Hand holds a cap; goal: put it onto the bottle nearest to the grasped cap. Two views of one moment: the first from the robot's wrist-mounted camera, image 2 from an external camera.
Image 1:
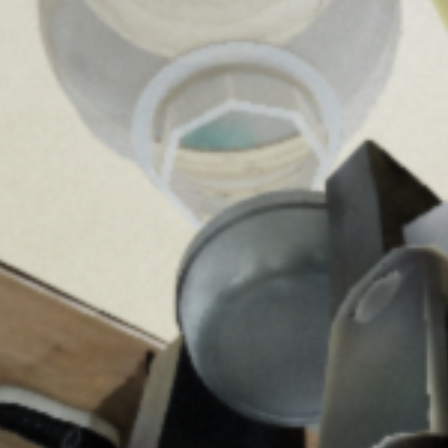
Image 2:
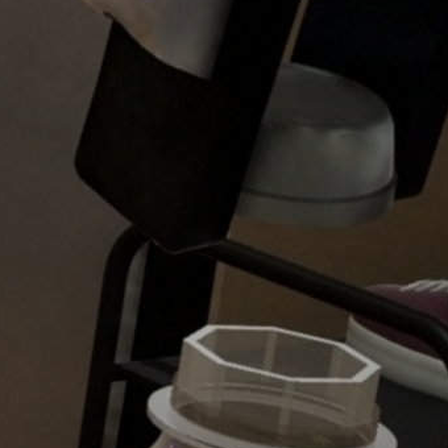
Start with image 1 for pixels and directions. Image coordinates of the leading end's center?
(293,292)

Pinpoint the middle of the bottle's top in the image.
(244,173)

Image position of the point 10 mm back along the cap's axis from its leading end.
(302,339)

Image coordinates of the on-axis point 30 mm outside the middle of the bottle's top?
(264,327)

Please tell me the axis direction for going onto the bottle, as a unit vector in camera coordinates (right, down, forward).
[-0.13, -0.65, 0.75]

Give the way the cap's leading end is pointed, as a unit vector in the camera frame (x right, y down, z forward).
[-0.11, -0.51, 0.85]

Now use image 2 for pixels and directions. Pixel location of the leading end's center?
(273,179)

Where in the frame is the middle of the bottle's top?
(282,352)

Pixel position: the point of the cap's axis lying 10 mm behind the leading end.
(286,105)

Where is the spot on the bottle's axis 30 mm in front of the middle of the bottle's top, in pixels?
(320,120)

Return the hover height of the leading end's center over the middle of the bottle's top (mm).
21.1 mm

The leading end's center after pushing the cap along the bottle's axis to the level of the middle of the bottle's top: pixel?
(246,339)

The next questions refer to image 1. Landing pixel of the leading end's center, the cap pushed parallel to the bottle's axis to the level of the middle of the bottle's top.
(276,190)

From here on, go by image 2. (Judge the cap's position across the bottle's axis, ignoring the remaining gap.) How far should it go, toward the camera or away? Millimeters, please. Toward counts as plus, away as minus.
+3.3 mm

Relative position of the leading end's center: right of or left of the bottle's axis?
left

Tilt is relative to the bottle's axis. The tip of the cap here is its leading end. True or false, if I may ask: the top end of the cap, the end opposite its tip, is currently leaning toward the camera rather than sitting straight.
True

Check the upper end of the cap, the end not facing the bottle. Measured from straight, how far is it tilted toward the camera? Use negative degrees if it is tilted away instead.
10°

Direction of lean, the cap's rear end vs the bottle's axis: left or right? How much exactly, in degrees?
right, 1°

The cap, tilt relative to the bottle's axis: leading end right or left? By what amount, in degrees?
left, 1°

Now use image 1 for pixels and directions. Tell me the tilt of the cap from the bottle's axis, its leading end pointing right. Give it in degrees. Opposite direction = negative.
0

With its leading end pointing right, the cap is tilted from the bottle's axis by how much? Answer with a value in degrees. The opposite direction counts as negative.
0
